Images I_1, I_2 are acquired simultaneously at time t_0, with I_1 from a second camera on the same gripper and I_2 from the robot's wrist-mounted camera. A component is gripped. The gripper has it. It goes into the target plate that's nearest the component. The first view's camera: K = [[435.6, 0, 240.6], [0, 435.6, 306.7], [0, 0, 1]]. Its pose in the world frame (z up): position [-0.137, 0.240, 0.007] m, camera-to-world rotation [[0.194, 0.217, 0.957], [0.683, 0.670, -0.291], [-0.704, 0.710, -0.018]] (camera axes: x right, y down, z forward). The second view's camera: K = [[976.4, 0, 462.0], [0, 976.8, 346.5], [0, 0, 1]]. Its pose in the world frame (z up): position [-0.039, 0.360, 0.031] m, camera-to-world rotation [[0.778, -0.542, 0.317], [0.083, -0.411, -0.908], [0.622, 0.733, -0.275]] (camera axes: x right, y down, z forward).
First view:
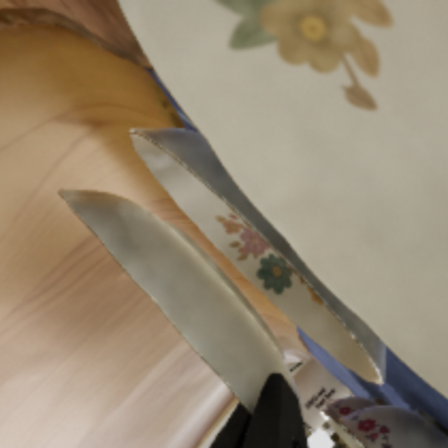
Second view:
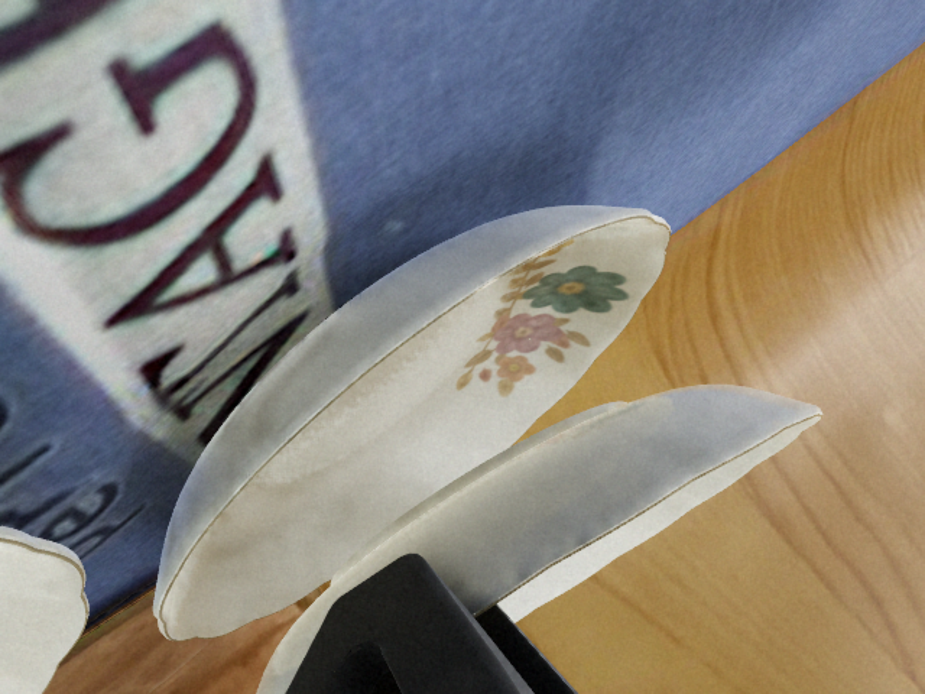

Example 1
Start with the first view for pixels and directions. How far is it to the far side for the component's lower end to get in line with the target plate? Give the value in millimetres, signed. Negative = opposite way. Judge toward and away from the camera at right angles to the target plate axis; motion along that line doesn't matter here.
-0.5

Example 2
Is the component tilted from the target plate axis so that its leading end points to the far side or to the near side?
Far side
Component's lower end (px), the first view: [223, 293]
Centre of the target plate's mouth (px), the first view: [253, 265]
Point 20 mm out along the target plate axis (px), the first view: [212, 306]
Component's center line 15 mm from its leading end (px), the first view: [190, 321]
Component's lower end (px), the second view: [483, 498]
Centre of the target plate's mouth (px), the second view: [434, 439]
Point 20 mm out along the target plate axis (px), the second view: [503, 524]
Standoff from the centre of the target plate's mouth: 14.0 mm
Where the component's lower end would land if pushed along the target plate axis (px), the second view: [435, 439]
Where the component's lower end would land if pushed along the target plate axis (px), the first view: [252, 264]
